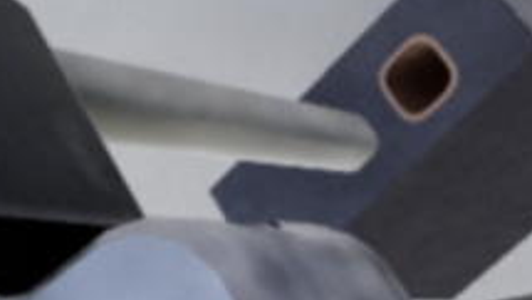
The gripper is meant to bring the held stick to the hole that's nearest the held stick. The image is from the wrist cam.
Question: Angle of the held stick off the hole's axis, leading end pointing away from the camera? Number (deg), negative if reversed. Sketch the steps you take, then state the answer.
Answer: Leading end at (354,143)
30 mm back along its center line: (208,118)
If it were straight, that would be at (182,108)
The difference has a component of 26.0 px closer to the camera
At about 8.33 px/mm, that's 26.0 / 8.33 = 3.1 mm
Its tail end leans asin(3.1 / 30) = 6° that way, so its leading end points farther from the camera
=> 6
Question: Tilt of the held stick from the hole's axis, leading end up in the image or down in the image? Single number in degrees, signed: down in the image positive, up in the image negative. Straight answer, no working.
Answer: 0
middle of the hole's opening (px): (417,77)
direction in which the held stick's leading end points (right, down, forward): [0.57, 0.09, 0.81]
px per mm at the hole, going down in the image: 8.6
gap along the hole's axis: 9.6 mm
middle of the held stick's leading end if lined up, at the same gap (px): (375,65)
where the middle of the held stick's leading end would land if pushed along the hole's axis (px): (397,152)
